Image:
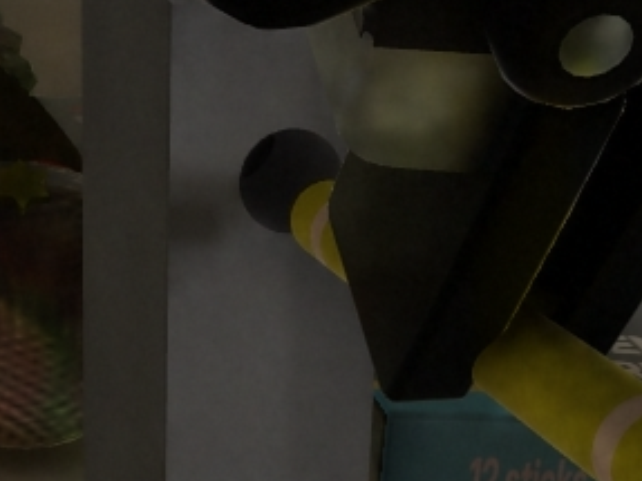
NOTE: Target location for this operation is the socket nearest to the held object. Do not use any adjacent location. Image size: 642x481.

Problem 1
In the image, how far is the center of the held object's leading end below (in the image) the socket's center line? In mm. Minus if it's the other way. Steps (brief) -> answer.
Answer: Leading end at x=321, y=213, socket at x=292, y=181
Gap along the axis ≈ 6.8 mm
Pushed straight in, it lands at x=299, y=196
Its miss has a component of 15.9 px toward the bottom of the picture
Scale that way ≈ 9.33 px/mm
Offset = 15.9 / 9.33 = 1.7 mm
=> +1.7
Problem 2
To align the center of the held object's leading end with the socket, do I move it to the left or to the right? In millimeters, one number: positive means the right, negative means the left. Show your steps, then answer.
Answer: Leading end at x=321, y=213, socket at x=292, y=181
Gap along the axis ≈ 6.8 mm
Pushed straight in, it lands at x=299, y=196
Its miss has a component of 5.5 px to the right
Scale that way ≈ 9.35 px/mm
Offset = 5.5 / 9.35 = 0.6 mm
=> -0.6
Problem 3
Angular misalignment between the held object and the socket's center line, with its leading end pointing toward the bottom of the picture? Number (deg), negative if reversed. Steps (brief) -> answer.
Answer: Leading end at x=321, y=213
50 mm back along its center line: x=541, y=373
If it were straight, that would be at x=542, y=377
The difference has a component of 3.6 px toward the top of the picture
At about 11.73 px/mm, that's 3.6 / 11.73 = 0.3 mm
Its rear end leans asin(0.3 / 50) = 0° that way
=> 0
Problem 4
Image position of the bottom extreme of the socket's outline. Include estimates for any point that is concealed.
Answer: x=297, y=233
